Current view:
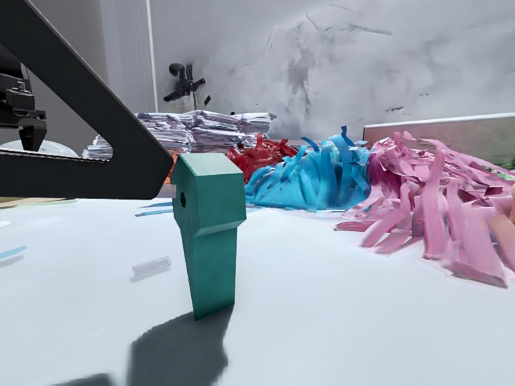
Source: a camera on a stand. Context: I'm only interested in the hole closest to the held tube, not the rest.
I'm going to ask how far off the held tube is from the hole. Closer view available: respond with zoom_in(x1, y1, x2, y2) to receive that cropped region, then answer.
zoom_in(130, 120, 230, 220)
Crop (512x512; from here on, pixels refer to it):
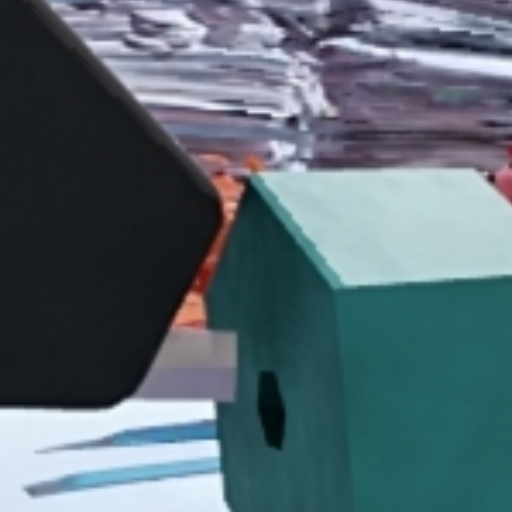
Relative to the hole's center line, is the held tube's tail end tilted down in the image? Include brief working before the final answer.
Leading end at (233, 366)
10 mm back along its center line: (60, 363)
If it were straight, that would be at (63, 383)
The difference has a component of 22.1 px up in the image
At about 16.65 px/mm, that's 22.1 / 16.65 = 1.3 mm
Its tail end leans asin(1.3 / 10) = 7° that way, so its leading end points down in the image
Answer: no
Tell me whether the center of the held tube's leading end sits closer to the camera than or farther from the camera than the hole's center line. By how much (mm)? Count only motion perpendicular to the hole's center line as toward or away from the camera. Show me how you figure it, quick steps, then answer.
Leading end at (233, 366), hole at (271, 409)
Gap along the axis ≈ 2.3 mm
Pushed straight in, it lands at (269, 362)
Its miss has a component of 4.8 px closer to the camera
Scale that way ≈ 4.88 px/mm
Offset = 4.8 / 4.88 = 1.0 mm
Answer: closer, 1.0 mm
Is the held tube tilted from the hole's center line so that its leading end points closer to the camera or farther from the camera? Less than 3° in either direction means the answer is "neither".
closer
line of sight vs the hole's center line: 72°
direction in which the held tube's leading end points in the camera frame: [0.92, 0.02, 0.39]
